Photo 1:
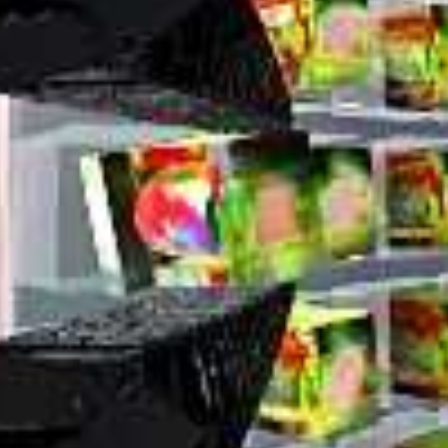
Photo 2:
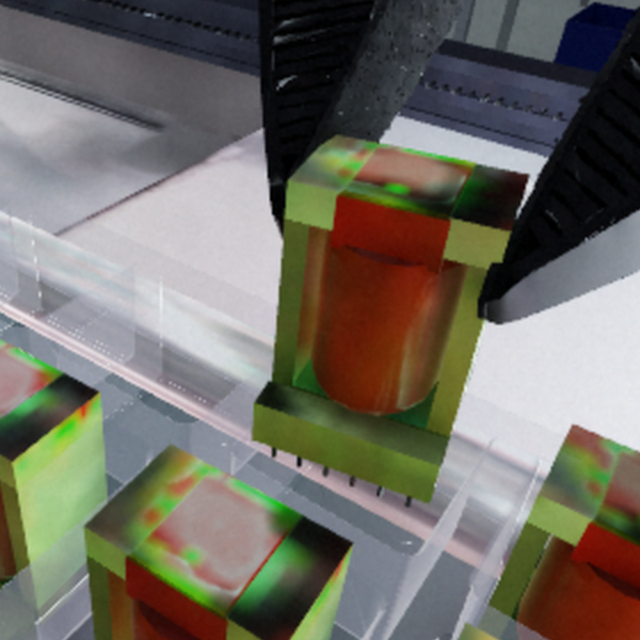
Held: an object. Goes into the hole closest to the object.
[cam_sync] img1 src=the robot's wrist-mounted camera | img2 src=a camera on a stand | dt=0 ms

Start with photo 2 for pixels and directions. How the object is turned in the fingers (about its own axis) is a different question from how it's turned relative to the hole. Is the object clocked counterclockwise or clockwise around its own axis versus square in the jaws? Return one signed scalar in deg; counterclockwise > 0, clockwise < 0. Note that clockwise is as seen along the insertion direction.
11

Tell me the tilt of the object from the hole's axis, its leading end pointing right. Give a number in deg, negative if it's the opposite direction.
1

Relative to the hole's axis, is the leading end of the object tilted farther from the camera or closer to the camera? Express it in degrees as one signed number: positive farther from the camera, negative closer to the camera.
1

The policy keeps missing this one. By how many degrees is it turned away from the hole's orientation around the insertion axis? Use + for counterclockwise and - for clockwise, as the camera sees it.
11°

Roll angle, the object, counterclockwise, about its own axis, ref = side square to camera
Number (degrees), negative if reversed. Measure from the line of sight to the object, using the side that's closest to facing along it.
-10
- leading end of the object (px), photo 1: [155, 208]
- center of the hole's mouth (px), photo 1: [144, 206]
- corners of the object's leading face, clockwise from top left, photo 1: [80, 169], [203, 146], [221, 242], [102, 276]
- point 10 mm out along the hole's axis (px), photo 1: [164, 205]
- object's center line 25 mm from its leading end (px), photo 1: [211, 207]
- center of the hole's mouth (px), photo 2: [366, 438]
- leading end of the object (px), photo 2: [363, 426]
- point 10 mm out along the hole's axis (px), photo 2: [374, 400]
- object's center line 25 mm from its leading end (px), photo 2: [383, 322]
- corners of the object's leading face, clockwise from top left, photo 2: [327, 360], [448, 398], [409, 508], [270, 457]
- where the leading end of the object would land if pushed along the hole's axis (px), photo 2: [360, 439]
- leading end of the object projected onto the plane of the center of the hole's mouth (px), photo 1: [148, 208]
